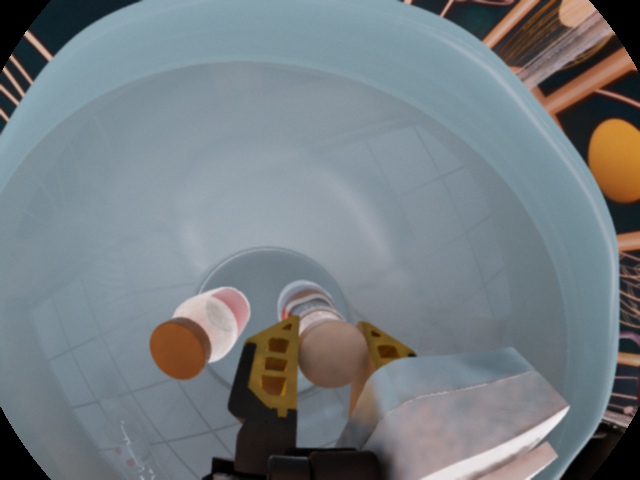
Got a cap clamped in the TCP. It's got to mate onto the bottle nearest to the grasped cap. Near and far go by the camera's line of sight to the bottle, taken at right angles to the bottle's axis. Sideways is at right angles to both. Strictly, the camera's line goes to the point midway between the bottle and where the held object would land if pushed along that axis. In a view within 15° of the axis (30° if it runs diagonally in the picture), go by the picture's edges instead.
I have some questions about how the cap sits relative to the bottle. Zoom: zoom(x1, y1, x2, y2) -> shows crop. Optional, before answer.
zoom(280, 290, 380, 390)
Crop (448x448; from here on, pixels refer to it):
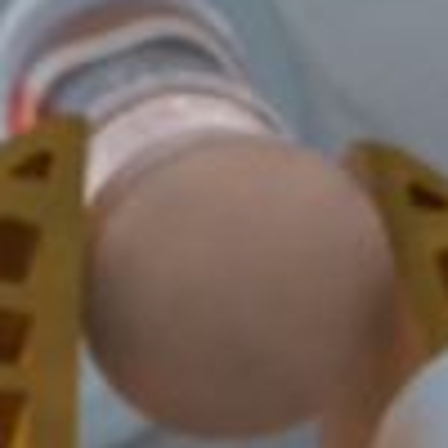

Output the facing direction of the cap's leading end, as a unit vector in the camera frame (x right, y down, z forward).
[-0.15, 0.23, 0.96]

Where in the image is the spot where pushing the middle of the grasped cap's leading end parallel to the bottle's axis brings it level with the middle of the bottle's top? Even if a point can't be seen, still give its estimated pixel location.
(196, 229)

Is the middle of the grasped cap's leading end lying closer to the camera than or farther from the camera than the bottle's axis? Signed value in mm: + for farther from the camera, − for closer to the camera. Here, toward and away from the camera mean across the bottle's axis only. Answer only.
0

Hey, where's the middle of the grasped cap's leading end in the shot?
(221, 271)

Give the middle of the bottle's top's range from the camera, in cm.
15.7 cm

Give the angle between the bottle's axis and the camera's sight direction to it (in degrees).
20

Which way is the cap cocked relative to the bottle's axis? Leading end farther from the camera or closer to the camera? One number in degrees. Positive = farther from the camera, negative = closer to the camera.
7

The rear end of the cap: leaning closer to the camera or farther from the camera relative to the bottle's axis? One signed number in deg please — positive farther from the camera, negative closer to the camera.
-7

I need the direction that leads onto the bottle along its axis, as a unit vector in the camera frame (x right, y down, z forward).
[-0.15, 0.10, 0.98]

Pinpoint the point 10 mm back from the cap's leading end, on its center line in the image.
(237, 289)

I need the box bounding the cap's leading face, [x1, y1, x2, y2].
[69, 126, 365, 410]

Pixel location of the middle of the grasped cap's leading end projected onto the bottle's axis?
(221, 273)
